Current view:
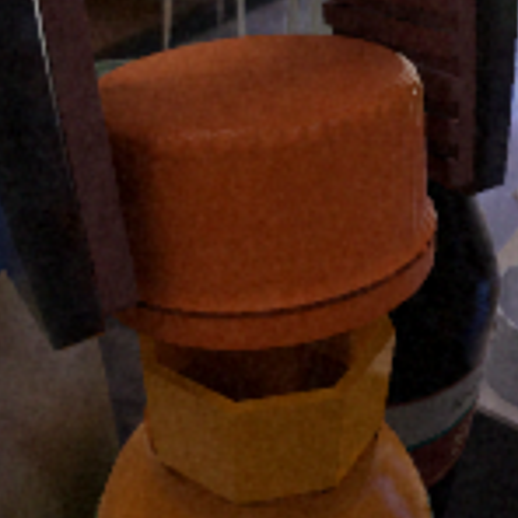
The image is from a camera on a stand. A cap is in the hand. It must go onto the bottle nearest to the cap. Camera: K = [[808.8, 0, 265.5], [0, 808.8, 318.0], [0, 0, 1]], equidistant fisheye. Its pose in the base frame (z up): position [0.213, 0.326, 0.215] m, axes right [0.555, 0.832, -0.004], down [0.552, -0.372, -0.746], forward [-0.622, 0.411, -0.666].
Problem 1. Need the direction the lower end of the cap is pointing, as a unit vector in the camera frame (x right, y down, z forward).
[0.10, 0.84, 0.54]

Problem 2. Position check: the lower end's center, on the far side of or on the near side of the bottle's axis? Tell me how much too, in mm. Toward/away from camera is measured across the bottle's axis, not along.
far side, 0.2 mm

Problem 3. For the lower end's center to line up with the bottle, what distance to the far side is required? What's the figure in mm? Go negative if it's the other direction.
-0.2

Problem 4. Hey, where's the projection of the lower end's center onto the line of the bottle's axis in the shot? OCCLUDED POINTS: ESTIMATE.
[260, 252]

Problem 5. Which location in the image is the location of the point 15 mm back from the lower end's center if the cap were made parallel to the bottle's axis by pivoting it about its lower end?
[261, 108]

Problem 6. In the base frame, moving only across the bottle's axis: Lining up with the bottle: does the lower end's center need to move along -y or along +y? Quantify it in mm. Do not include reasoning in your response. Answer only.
-y, 0.3 mm

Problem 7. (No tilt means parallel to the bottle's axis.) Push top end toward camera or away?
toward

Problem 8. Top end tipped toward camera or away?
away

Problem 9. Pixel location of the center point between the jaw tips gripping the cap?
[252, 196]

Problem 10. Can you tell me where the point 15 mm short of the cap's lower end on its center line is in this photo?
[245, 98]

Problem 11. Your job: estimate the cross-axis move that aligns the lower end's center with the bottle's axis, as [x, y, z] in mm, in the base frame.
[0.1, -0.3, 0.0]

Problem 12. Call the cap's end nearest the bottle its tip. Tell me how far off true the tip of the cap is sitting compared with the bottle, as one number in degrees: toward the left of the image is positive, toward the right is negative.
-5°

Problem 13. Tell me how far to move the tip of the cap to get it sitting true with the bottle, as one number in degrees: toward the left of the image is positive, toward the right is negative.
5°

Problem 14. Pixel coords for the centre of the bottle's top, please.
[261, 315]

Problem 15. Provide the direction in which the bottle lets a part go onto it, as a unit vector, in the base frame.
[0.00, 0.00, -1.00]

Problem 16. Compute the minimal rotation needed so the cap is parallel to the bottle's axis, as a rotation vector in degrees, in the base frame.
[1, 10, 0]

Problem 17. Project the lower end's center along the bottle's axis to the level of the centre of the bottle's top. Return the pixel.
[263, 313]

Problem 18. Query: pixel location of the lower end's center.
[262, 251]
